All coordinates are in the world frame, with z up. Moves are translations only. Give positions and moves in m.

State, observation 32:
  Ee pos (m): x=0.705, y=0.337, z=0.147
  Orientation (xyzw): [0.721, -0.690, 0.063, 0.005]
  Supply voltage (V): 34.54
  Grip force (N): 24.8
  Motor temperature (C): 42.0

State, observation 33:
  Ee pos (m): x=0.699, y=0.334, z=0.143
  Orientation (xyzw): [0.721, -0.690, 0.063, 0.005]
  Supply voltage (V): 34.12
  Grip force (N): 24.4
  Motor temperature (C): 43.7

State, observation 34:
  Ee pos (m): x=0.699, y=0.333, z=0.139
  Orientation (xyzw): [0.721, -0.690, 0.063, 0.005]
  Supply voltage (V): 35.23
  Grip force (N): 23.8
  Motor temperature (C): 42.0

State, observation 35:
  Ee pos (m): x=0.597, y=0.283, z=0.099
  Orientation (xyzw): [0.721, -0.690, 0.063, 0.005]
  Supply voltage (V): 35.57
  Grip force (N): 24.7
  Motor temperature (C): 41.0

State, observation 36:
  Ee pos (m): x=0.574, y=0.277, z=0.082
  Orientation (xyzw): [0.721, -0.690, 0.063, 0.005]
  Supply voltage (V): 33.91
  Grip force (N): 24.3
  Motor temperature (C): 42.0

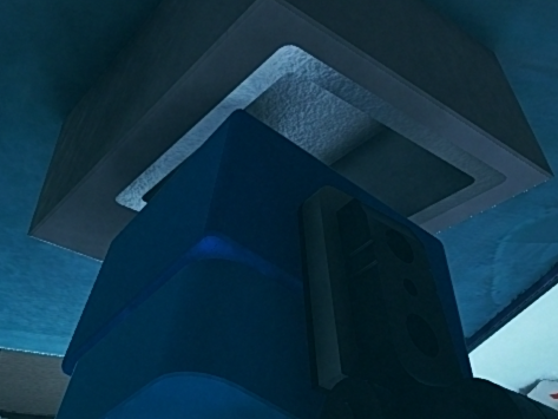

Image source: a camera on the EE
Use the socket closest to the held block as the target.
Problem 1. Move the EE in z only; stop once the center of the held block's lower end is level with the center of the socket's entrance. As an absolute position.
x=0.574, y=0.277, z=0.066

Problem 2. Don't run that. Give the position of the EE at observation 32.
x=0.705, y=0.337, z=0.147
